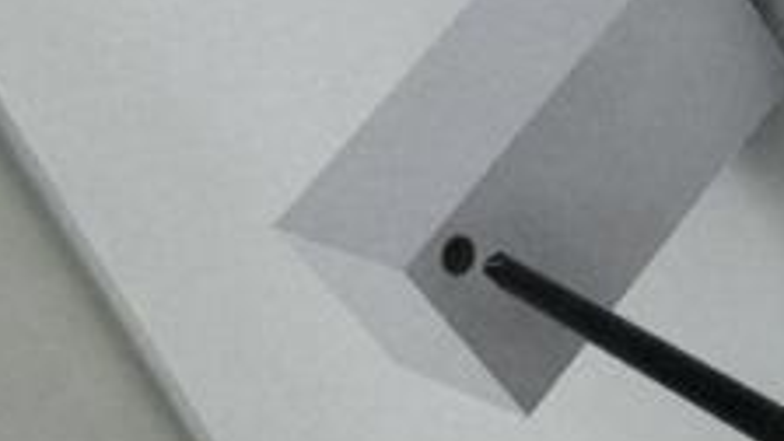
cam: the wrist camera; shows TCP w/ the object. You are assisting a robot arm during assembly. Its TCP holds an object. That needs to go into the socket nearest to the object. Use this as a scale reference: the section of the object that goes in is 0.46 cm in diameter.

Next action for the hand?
Swing the object's tail end 6.2° toward the top of the picture and 9.2° further from the camera, pivoting on its leading end. Shift the object 3.2 mm further from the camera. Then push it straight in.
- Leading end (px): (487, 261)
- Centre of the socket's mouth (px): (458, 255)
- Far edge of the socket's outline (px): (473, 260)
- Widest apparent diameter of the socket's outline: 40 px
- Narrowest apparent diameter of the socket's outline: 31 px
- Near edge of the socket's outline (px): (443, 251)
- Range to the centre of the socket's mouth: 24.9 cm
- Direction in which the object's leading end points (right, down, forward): [-0.46, -0.24, 0.86]
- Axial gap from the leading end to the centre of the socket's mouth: 10.3 mm
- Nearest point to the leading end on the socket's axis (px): (504, 270)
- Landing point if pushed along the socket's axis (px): (441, 247)
